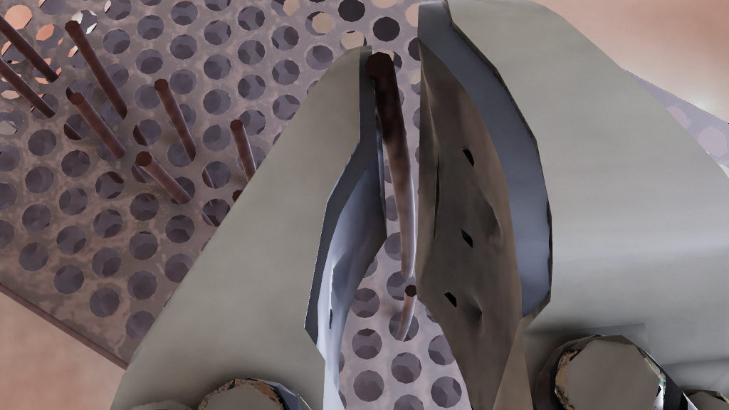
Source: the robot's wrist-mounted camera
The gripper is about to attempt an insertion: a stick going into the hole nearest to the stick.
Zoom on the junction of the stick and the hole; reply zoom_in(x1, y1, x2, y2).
zoom_in(340, 220, 440, 320)
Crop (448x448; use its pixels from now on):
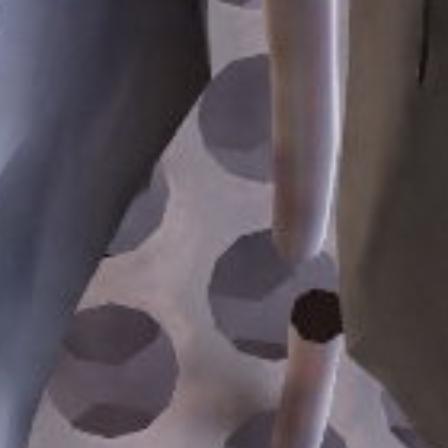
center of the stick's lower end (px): [299, 237]
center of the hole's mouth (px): [274, 293]
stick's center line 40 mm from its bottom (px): [276, 65]
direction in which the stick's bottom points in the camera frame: [0.07, 0.27, 0.96]
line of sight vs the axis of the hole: 10 deg
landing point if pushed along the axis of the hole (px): [284, 299]
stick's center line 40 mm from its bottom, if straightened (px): [340, 64]

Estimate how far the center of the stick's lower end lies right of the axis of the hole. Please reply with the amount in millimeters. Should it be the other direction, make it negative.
0.6

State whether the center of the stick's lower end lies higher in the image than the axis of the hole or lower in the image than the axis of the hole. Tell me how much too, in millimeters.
lower, 0.3 mm

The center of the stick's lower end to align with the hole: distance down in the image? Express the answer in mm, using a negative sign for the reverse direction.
-0.3

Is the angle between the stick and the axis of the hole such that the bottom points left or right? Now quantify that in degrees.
right, 4 deg

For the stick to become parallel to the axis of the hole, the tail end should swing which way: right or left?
right
